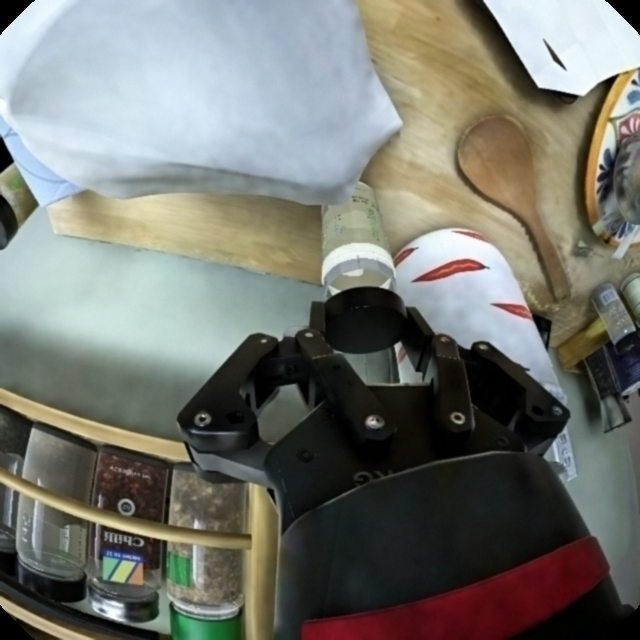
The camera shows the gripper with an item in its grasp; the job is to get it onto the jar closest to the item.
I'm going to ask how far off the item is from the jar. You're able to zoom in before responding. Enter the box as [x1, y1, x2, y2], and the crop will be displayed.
[300, 220, 440, 360]
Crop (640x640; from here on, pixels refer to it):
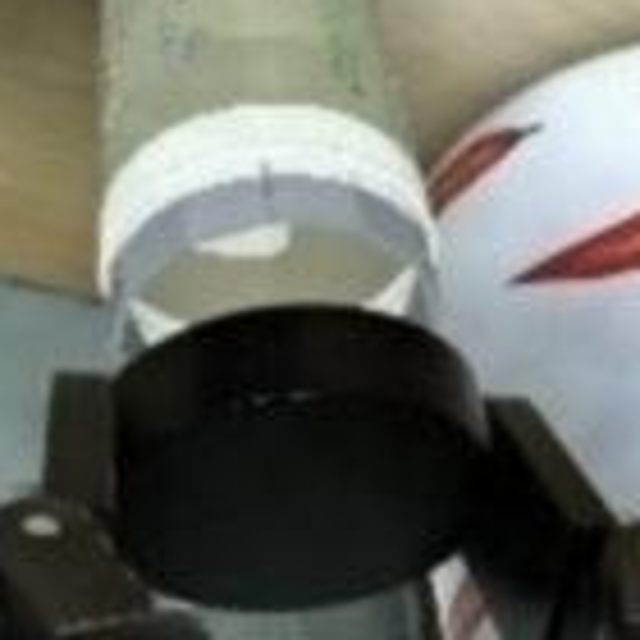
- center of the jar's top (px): [277, 334]
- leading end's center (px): [286, 432]
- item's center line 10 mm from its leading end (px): [293, 498]
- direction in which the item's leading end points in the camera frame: [-0.01, -0.82, 0.57]
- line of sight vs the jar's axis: 50 degrees
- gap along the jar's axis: 15 mm
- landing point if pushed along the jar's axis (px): [276, 344]
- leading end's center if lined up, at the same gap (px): [287, 423]

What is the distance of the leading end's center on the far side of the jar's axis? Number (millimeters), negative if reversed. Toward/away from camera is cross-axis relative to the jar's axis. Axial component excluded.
2

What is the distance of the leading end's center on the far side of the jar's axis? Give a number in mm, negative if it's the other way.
2

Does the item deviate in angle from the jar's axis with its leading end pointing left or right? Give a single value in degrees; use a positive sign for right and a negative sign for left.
-1

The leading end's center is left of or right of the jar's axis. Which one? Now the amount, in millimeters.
0 mm

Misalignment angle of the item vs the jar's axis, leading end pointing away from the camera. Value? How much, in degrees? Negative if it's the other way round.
0
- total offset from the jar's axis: 2 mm
